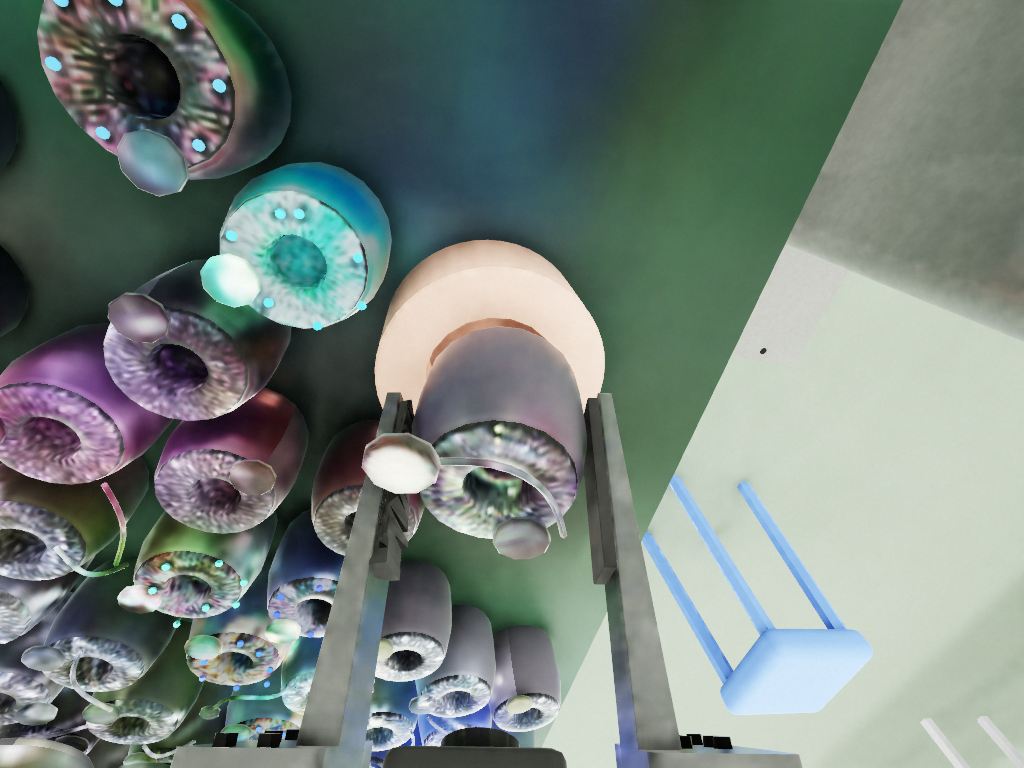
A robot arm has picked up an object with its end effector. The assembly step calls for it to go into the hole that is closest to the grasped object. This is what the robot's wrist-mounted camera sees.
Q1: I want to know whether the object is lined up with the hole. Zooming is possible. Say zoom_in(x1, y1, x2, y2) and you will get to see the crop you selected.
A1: zoom_in(350, 140, 730, 520)
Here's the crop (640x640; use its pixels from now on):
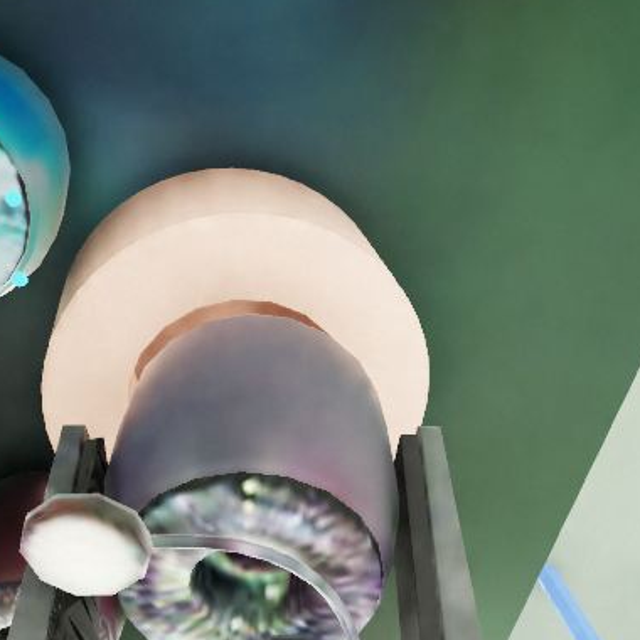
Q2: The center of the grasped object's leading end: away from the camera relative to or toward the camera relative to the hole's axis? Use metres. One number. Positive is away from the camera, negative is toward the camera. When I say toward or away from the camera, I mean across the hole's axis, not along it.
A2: -0.0092
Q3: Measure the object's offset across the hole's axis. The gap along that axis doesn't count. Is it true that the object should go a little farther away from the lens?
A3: Yes
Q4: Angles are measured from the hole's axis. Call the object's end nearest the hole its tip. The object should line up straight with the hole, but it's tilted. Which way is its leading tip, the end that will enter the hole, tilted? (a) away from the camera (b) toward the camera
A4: b
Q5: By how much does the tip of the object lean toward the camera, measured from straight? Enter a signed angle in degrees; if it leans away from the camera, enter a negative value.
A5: 3°
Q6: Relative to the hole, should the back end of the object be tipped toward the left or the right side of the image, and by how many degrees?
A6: Toward the right side, 8 degrees
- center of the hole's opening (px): [241, 405]
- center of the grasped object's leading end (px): [256, 416]
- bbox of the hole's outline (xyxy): [126, 299, 351, 496]
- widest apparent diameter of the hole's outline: 225 px
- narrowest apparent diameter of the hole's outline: 194 px
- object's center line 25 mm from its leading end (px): [252, 497]
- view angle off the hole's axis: 30°
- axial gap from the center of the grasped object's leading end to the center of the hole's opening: 0.0214 m
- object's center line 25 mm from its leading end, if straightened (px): [271, 488]
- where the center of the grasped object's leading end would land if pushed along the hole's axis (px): [245, 368]
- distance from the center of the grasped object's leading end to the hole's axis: 0.0095 m
